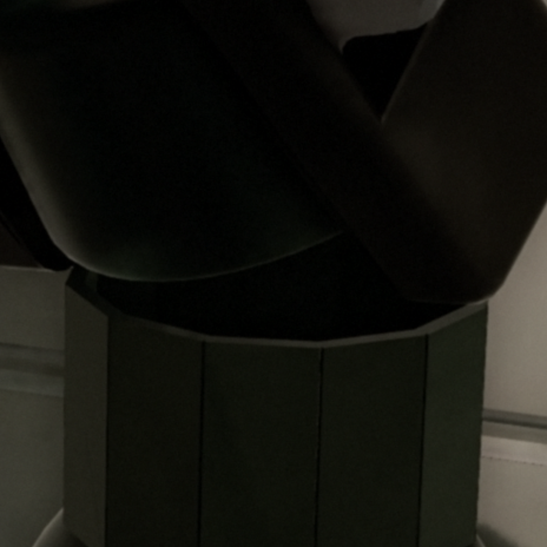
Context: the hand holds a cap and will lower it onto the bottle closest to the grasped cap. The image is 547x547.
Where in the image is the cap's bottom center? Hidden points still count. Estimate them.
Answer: [278, 154]

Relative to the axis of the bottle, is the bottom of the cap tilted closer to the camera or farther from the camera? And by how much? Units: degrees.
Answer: Farther, 14°

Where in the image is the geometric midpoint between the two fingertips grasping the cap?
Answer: [301, 204]

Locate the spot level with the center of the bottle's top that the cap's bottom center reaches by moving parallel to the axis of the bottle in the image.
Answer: [275, 276]

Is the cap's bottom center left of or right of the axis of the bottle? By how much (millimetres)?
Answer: 0 mm

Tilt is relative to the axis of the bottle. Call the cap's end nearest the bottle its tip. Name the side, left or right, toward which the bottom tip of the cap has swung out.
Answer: right

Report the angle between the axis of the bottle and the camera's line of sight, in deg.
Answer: 72°

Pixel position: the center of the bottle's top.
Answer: [279, 276]

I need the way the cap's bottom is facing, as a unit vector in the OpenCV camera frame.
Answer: [0.38, 0.79, 0.49]
